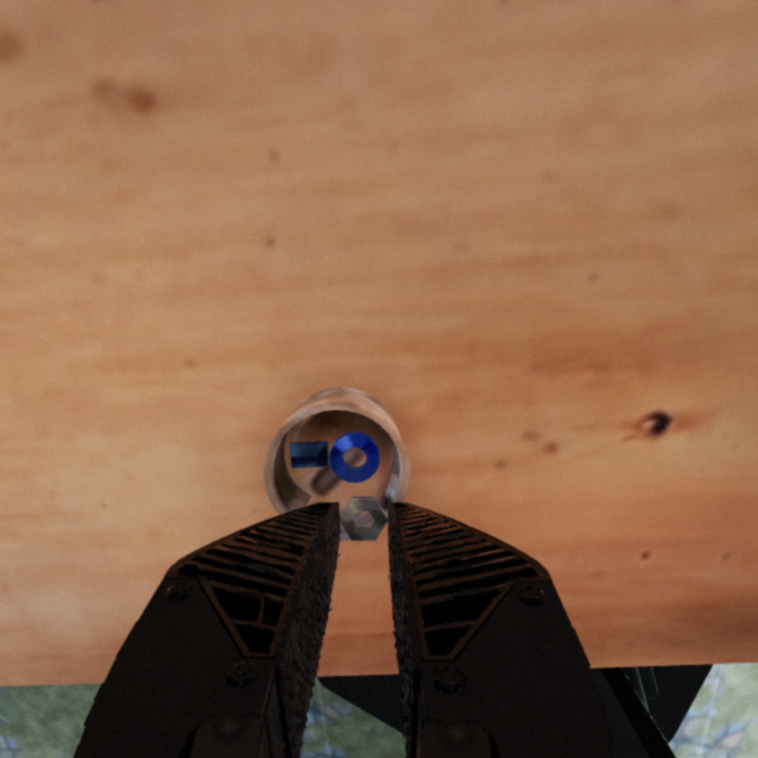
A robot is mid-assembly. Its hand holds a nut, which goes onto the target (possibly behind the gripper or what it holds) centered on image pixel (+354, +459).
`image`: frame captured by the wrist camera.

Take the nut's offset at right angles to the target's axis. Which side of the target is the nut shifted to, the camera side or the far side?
The far side, 7.6 mm.
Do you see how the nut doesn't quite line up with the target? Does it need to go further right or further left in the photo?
It needs to go further left.
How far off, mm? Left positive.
-5.2 mm
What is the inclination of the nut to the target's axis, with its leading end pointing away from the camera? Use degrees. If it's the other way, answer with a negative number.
12
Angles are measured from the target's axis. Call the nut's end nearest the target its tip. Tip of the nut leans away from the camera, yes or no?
Yes
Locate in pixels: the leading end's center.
(364, 516)
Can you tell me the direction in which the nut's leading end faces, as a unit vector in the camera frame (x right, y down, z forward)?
[0.05, -0.20, 0.98]
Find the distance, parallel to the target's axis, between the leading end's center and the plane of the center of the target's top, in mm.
24.9 mm
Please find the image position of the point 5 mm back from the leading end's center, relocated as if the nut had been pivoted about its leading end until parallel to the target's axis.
(363, 524)
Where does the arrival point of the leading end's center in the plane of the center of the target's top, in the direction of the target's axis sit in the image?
(367, 483)
